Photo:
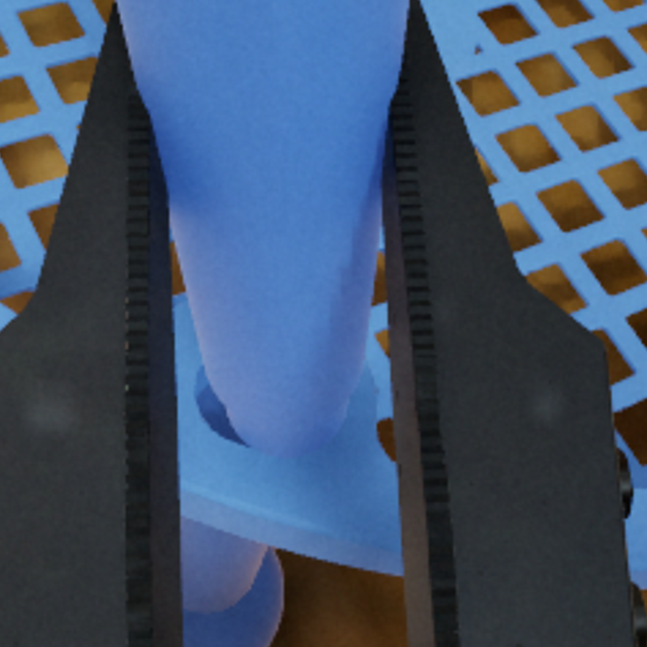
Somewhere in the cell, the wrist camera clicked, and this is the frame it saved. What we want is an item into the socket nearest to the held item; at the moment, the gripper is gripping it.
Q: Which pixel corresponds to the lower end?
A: (286, 400)
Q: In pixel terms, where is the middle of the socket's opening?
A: (254, 391)
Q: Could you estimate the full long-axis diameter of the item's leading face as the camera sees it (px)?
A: 122
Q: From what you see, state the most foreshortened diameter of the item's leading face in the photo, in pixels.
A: 116
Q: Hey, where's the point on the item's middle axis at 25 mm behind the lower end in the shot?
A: (283, 339)
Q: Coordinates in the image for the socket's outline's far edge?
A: (271, 342)
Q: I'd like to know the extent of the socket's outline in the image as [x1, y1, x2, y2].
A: [194, 339, 314, 446]
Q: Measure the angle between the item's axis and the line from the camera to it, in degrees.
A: 18
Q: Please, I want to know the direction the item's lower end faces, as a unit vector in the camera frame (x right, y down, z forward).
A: [0.01, 0.40, 0.92]
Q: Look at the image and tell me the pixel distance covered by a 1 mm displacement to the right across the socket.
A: 6.4
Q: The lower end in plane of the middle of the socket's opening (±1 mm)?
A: No
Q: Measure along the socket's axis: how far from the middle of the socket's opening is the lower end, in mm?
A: 8.6 mm
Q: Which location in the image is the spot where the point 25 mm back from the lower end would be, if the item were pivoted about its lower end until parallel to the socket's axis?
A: (317, 314)
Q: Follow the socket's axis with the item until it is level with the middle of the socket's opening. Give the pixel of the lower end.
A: (278, 425)
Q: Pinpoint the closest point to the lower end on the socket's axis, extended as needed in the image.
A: (262, 365)
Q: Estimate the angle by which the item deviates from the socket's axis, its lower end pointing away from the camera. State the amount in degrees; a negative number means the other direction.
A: +11
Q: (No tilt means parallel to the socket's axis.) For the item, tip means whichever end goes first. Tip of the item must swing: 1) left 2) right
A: 1
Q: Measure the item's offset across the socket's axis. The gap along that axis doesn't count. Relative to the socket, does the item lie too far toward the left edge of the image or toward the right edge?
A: It lies too far toward the right edge.
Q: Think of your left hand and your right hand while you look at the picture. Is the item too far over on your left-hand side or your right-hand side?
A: It's too far over on the right-hand side.
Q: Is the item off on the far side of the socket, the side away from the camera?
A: No
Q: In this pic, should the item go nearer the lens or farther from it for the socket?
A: Farther
